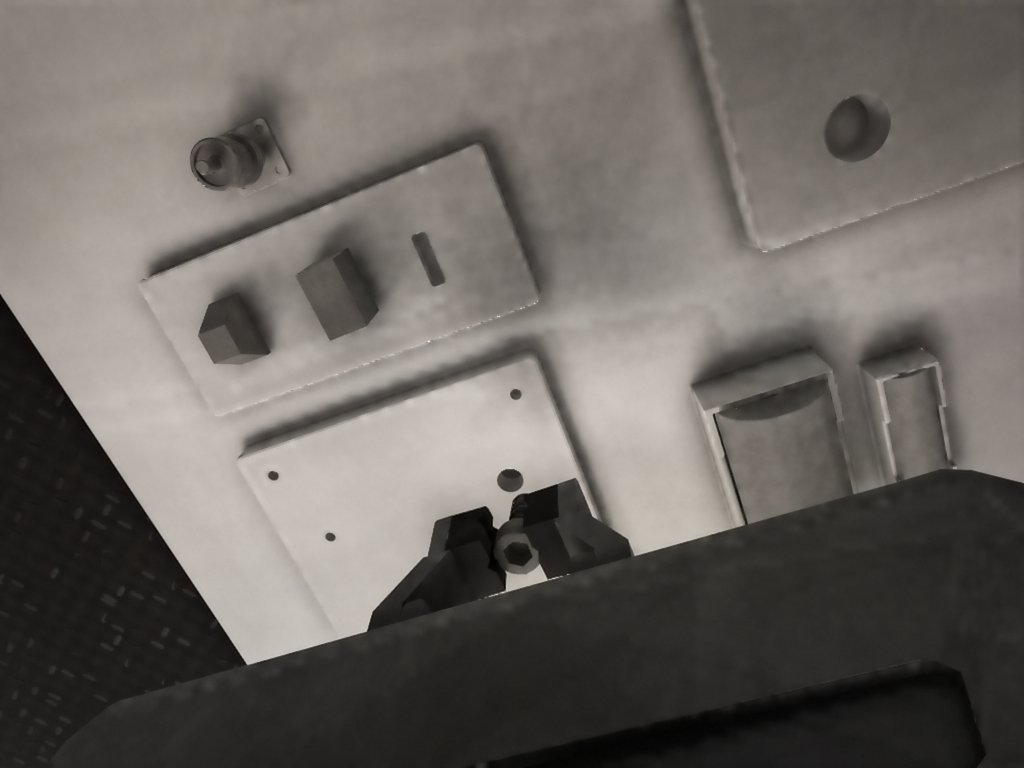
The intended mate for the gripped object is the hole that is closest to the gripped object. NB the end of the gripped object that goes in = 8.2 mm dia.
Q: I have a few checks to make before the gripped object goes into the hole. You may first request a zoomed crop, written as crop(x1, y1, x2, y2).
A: crop(420, 380, 620, 580)
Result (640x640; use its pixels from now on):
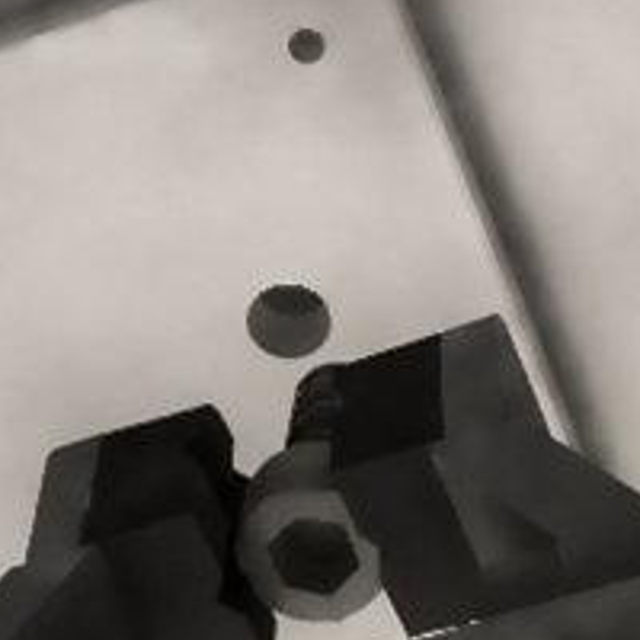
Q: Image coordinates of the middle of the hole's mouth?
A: (289, 322)
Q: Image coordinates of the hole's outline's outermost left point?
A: (247, 318)
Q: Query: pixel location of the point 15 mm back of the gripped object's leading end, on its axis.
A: (325, 477)
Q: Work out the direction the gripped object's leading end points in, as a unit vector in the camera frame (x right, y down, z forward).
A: [0.09, -0.29, 0.95]
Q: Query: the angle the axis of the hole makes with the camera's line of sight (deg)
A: 30
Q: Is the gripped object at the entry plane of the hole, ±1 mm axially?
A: no
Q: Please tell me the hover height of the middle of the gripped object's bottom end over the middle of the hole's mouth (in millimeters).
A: 27.5
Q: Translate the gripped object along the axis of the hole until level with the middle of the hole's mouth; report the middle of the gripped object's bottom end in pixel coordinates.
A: (346, 258)
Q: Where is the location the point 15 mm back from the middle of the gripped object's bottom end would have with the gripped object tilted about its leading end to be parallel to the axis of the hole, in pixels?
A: (332, 492)
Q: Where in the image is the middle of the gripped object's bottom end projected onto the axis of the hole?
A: (274, 468)
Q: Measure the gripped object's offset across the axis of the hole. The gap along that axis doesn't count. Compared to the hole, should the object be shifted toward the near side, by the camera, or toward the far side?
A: Toward the far side, 8.3 mm.
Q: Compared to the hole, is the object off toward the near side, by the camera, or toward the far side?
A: Toward the near side, 8.3 mm.
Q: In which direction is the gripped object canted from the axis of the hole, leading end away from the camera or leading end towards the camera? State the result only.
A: away
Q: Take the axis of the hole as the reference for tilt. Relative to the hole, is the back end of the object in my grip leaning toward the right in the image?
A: No
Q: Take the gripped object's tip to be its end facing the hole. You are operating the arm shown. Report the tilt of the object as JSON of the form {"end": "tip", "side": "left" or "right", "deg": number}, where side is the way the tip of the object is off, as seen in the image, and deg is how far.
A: {"end": "tip", "side": "right", "deg": 3}
